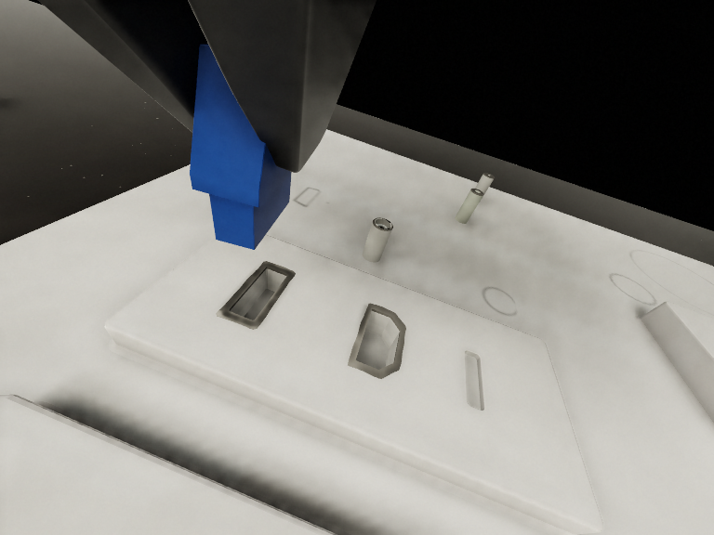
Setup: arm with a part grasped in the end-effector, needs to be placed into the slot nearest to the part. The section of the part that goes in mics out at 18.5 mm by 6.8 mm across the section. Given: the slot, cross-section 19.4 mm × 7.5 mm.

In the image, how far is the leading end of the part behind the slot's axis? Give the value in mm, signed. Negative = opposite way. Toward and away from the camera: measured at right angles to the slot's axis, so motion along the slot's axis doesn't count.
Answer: -6.7
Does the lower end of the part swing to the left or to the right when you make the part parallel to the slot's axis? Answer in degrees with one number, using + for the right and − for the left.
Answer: 0
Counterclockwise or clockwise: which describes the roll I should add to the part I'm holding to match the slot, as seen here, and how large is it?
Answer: Clockwise, 8°.
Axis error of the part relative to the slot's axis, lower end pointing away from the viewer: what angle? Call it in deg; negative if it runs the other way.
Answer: -1
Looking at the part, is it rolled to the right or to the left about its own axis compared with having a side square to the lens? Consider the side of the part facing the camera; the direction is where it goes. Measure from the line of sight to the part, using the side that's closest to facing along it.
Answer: left
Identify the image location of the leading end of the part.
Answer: (257, 218)
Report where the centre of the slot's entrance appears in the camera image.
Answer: (260, 291)
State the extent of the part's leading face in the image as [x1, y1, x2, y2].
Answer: [215, 193, 289, 250]
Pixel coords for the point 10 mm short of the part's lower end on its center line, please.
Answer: (256, 169)
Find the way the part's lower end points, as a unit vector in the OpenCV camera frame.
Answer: [-0.23, 0.72, 0.65]
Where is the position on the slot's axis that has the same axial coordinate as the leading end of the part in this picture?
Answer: (260, 200)
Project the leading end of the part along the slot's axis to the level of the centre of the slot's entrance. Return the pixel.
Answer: (258, 309)
